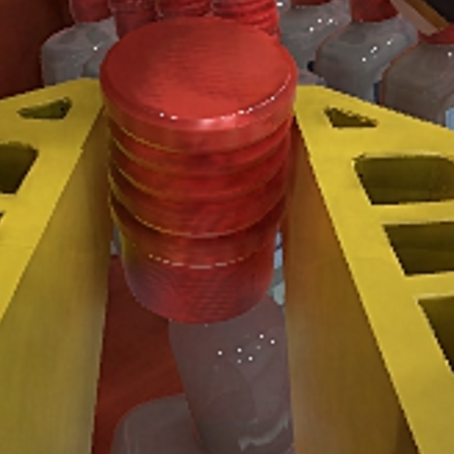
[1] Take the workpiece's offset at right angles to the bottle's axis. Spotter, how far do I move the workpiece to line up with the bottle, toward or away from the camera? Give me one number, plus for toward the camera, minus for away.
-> -4.1 mm
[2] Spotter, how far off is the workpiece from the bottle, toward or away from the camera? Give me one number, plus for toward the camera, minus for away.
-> +4.1 mm
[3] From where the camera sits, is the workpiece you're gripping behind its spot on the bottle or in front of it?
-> In front
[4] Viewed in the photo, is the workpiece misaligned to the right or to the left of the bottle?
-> Left
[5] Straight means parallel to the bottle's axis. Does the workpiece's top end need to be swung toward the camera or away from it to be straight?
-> The top end needs to be swung away from the camera.
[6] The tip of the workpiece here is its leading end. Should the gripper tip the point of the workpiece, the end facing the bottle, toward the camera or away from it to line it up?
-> Toward the camera
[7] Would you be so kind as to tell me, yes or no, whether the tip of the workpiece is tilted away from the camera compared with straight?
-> Yes
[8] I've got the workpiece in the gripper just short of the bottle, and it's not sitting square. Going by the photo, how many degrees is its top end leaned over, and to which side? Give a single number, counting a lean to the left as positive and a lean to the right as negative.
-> -7°
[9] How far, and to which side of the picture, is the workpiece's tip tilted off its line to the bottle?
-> 7° to the left
